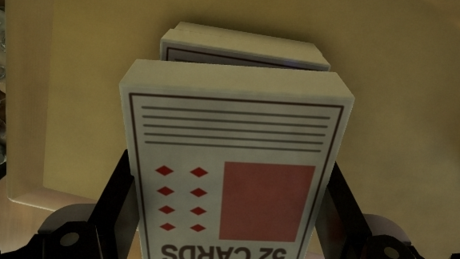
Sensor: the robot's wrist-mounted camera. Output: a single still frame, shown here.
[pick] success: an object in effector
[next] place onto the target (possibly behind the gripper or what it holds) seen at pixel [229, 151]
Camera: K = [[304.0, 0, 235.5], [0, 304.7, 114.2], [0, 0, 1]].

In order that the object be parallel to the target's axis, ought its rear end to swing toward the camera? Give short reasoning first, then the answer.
If it were straight, the object would be seen about 38° from end-on
It's seen about 42° from end-on
Its rear end leans 42 - 38 = 4° away from the camera, so its leading end points toward the camera
Final answer: Yes
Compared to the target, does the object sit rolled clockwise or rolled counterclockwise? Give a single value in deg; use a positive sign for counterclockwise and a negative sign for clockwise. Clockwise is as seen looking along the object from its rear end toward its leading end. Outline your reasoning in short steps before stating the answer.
Across its leading end, its midline runs from [146, 166] to [309, 174]
Matched to the target, that would run from [146, 161] to [307, 179]
So it's rolled about 5° counterclockwise
Final answer: 5
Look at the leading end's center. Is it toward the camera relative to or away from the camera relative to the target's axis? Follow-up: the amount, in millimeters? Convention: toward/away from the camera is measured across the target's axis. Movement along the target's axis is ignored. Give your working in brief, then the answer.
Leading end at [229, 170], target at [229, 151]
Gap along the axis ≈ 13.9 mm
Pushed straight on, it lands at [229, 151]
Its miss has a component of 0.5 px toward the camera
Scale that way ≈ 1.9 px/mm
Offset = 0.5 / 1.9 = 0.3 mm
Final answer: Toward, 0.3 mm
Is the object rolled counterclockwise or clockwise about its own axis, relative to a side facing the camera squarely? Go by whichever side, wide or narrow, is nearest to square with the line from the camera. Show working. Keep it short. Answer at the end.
Across its leading end, its midline runs from [146, 166] to [309, 174]
Square to the camera, that would run from [146, 170] to [310, 170]
So it's rolled about 4° clockwise
Final answer: Clockwise
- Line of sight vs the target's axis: 34°
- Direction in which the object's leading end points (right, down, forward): [-0.02, -0.52, 0.85]
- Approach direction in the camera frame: [0.00, -0.46, 0.89]
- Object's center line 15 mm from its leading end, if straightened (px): [228, 197]
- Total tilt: 4°
